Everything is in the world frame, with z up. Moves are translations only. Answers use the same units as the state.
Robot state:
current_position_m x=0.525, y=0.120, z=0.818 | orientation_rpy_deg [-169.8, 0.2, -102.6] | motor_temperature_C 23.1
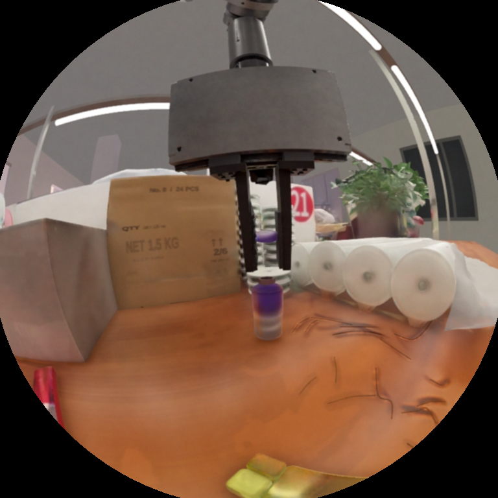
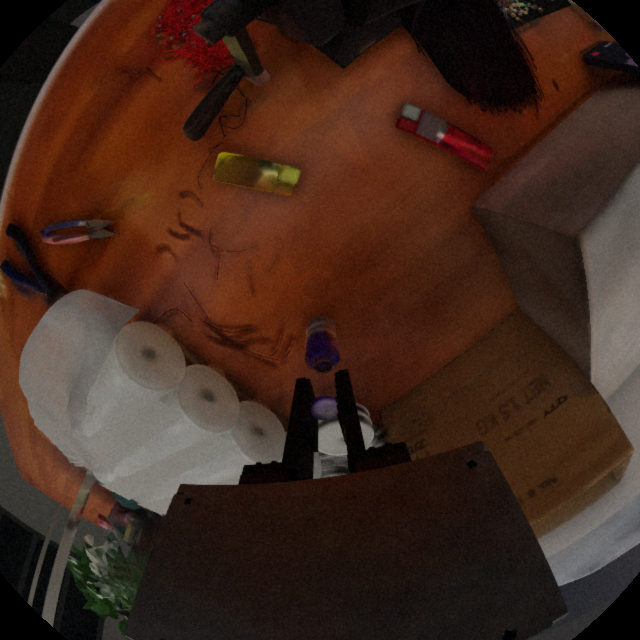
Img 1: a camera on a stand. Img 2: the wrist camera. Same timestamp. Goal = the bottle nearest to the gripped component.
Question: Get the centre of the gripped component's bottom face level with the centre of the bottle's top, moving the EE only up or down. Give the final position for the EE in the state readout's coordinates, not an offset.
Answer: x=0.525, y=0.120, z=0.788
